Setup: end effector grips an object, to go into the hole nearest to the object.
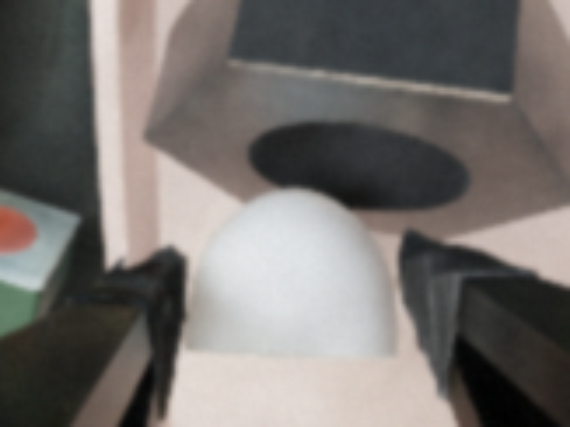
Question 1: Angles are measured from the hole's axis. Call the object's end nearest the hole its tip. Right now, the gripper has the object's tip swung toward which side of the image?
Left

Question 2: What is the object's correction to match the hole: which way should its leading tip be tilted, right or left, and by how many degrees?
Right, 8 degrees

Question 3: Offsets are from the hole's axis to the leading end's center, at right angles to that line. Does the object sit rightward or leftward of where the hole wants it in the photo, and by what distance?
Leftward, 10.5 mm

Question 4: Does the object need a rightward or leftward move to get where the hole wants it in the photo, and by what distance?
Rightward, 10.5 mm

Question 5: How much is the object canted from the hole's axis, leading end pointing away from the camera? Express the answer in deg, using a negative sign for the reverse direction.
-9

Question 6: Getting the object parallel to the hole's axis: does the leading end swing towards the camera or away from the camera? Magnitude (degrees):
9 deg away
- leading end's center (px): (294, 189)
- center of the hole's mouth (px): (355, 172)
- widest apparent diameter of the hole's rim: 225 px
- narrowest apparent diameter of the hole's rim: 84 px
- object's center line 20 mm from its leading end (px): (291, 297)
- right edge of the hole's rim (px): (468, 190)
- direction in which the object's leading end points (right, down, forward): [0.03, -0.98, 0.18]
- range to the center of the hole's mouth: 14.7 cm
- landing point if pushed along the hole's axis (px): (298, 169)
